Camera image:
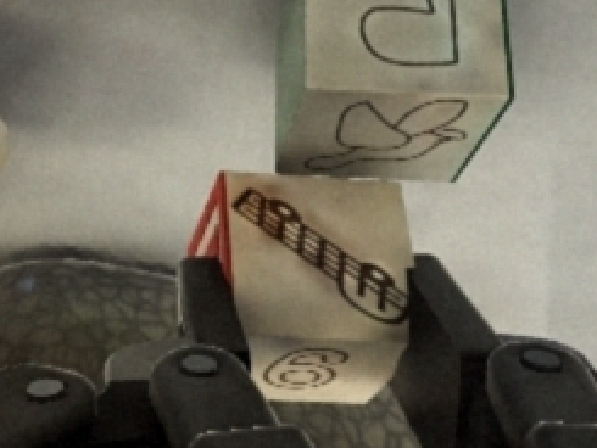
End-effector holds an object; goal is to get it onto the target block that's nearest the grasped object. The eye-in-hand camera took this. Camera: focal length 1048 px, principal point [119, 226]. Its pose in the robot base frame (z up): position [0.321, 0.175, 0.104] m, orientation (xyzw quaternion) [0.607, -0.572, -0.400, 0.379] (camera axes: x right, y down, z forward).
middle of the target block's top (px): [385, 139]
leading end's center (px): [288, 217]
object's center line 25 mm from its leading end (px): [300, 350]
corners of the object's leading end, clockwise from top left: [219, 169], [402, 180], [347, 258], [187, 249]
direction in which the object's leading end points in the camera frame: [0.00, -0.88, 0.47]
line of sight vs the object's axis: 62°
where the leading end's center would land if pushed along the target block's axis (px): [287, 185]
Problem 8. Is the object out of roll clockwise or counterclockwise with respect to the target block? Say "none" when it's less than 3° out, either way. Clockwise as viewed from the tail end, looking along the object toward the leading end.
clockwise
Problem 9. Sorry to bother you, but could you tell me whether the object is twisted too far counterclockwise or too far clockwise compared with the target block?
Clockwise
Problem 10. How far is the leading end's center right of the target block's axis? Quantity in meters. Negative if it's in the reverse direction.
-0.0164
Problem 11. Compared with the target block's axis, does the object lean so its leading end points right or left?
left
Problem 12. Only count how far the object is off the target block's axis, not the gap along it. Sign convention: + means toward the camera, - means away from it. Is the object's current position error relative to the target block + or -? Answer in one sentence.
The error is -.
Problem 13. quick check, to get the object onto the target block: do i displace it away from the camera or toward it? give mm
toward the camera, 15.6 mm
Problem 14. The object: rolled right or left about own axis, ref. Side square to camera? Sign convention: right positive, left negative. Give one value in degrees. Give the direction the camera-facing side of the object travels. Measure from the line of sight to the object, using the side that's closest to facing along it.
17
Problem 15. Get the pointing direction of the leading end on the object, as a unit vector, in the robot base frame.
[-0.09, 0.05, -0.99]
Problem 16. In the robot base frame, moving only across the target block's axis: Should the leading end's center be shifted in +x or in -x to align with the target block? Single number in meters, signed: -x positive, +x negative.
-0.0189
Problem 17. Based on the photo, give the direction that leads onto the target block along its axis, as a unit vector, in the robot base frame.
[0.00, 0.00, -1.00]
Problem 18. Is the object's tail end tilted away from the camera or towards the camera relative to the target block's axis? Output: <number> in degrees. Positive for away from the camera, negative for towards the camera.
-4
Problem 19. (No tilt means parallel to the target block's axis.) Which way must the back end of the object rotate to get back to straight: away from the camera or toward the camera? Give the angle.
Away from the camera, 4°
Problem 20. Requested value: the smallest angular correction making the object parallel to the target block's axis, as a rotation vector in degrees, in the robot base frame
[-3, -5, 0]
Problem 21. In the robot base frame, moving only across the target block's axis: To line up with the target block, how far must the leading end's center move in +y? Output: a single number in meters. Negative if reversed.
-0.0125
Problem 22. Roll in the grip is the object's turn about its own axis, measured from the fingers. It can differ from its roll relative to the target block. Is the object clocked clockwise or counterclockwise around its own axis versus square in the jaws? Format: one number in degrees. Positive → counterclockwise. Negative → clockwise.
-7
